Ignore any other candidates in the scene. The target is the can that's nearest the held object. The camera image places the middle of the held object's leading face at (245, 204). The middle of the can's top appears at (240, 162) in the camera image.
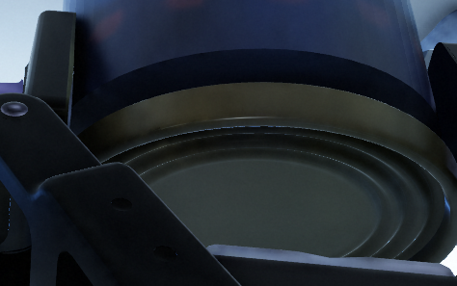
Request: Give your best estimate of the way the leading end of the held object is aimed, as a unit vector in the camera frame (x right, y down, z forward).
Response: [0.06, -0.77, 0.64]
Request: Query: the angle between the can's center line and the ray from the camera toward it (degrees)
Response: 62 degrees
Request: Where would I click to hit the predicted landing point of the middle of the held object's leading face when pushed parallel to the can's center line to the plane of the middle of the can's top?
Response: (242, 163)
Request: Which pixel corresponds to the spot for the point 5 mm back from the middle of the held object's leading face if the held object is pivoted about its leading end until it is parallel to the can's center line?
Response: (247, 229)
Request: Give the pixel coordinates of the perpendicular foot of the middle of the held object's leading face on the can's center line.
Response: (243, 203)
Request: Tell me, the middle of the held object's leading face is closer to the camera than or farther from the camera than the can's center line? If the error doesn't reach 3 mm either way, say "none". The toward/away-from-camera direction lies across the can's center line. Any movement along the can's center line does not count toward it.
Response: none
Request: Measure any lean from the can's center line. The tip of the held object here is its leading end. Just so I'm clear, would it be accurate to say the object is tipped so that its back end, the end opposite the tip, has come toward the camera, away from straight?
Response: Yes
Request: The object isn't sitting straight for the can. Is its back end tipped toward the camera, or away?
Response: Toward
